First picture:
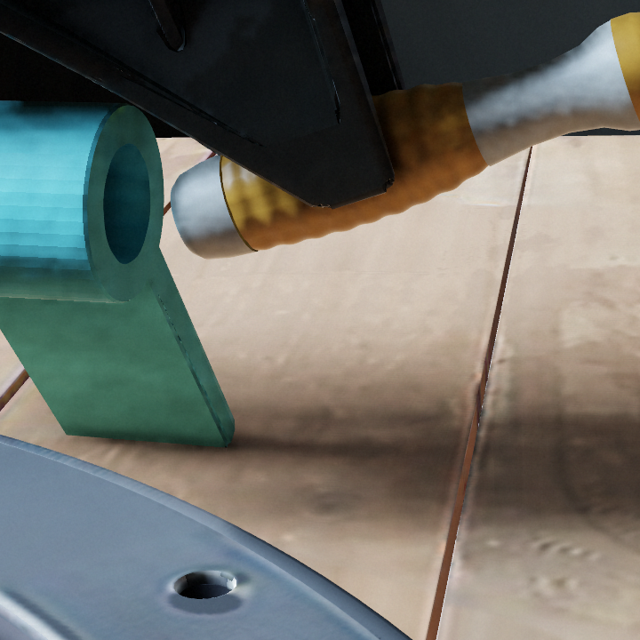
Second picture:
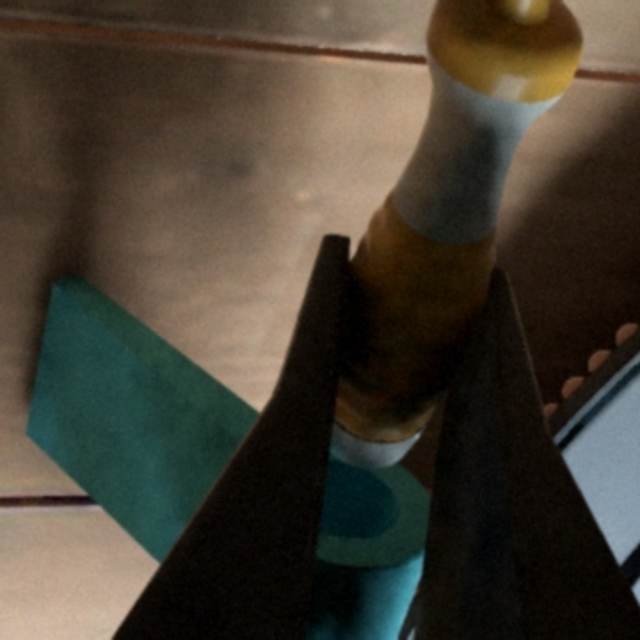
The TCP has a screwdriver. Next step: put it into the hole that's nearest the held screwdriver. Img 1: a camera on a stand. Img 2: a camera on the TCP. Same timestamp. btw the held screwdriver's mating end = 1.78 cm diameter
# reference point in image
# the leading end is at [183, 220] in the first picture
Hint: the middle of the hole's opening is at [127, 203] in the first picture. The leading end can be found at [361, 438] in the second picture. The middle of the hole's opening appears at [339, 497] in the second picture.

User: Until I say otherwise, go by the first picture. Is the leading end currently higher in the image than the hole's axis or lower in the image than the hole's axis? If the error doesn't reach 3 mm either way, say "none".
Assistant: none
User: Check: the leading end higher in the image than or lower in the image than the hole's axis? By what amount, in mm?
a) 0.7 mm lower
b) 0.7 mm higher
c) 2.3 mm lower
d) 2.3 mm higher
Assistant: c
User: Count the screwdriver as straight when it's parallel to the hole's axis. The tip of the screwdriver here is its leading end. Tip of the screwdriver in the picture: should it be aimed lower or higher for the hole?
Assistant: higher
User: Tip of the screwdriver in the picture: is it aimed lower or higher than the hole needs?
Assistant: lower
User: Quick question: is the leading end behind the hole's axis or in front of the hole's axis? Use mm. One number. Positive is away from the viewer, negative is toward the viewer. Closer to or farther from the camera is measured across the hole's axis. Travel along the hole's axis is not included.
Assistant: -0.6
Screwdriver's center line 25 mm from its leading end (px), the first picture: [332, 171]
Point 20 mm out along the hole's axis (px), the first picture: [248, 208]
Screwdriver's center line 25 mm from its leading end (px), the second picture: [401, 329]
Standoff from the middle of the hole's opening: 9.6 mm
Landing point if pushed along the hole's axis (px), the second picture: [344, 489]
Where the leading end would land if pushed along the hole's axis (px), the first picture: [125, 218]
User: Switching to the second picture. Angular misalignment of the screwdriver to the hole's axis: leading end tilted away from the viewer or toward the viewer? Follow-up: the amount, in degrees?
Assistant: 19° away
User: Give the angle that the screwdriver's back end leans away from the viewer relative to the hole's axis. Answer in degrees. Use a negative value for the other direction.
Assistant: -19
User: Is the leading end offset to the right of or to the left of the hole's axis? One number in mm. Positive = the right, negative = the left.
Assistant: 0.4
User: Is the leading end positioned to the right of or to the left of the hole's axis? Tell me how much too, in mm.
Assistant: 0.4 mm right
